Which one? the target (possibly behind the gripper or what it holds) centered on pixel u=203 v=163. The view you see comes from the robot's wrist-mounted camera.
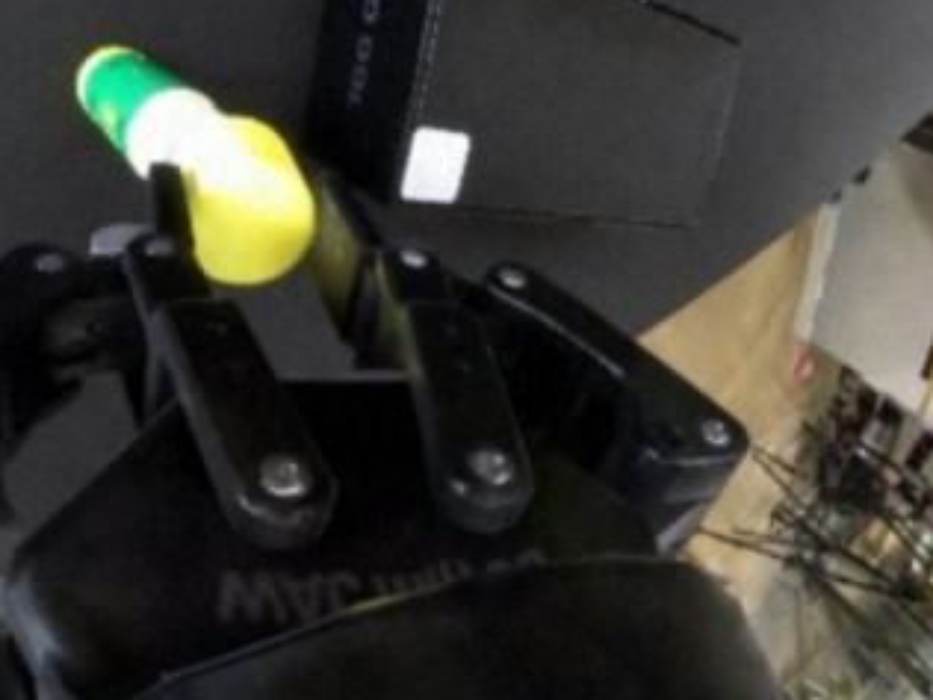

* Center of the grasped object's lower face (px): (231, 174)
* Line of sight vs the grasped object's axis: 25 degrees
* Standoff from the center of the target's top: 0.8 cm
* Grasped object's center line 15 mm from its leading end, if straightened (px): (254, 193)
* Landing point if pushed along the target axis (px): (221, 165)
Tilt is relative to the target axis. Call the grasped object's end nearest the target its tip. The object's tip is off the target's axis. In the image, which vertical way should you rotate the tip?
Down
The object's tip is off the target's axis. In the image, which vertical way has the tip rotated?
Up
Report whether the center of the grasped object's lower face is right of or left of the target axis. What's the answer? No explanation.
Right
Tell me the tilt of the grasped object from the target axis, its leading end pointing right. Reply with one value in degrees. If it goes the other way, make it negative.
+12
